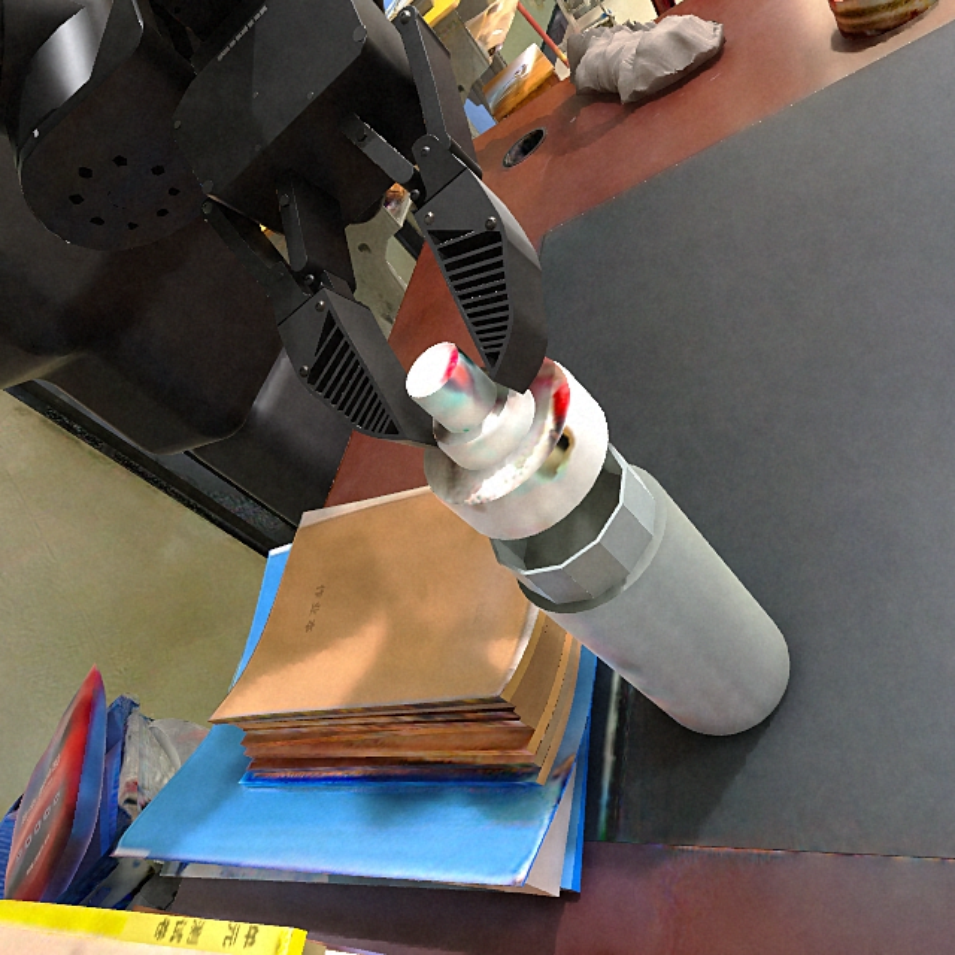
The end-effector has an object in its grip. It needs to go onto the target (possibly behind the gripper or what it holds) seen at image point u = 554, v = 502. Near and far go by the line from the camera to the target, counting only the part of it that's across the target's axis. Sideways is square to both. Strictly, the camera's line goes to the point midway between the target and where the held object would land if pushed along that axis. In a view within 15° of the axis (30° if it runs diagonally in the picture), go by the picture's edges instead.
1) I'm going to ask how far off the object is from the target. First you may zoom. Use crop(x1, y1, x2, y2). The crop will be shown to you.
crop(310, 310, 660, 660)
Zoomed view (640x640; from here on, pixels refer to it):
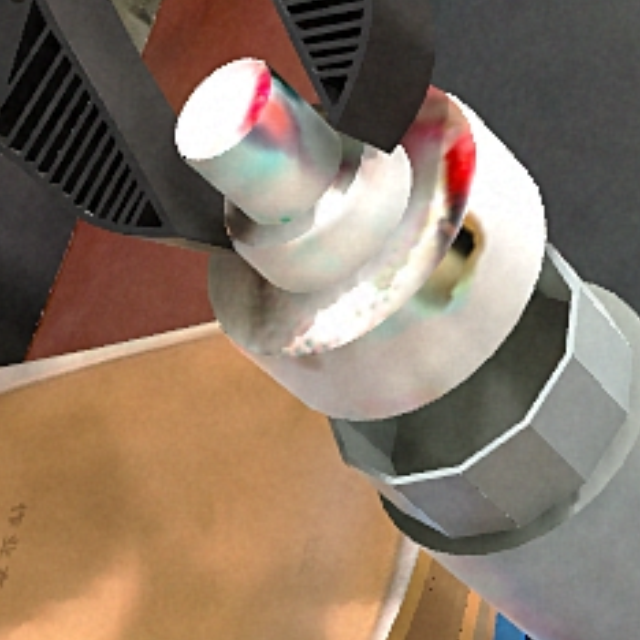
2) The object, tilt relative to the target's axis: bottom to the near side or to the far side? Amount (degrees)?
far side, 7°
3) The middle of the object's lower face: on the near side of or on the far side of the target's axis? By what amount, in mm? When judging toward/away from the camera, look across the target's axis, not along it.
far side, 18 mm
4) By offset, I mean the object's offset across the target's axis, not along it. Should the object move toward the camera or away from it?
toward
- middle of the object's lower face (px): (400, 274)
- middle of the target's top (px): (446, 352)
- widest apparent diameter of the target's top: 296 px
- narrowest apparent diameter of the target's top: 193 px
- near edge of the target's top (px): (521, 429)
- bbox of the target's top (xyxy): [328, 233, 578, 484]
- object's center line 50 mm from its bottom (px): (241, 125)
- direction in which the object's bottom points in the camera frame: [0.58, 0.48, 0.66]
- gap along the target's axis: 7 mm
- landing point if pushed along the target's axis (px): (419, 294)
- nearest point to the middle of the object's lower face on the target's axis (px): (426, 332)
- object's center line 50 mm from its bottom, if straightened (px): (235, 106)
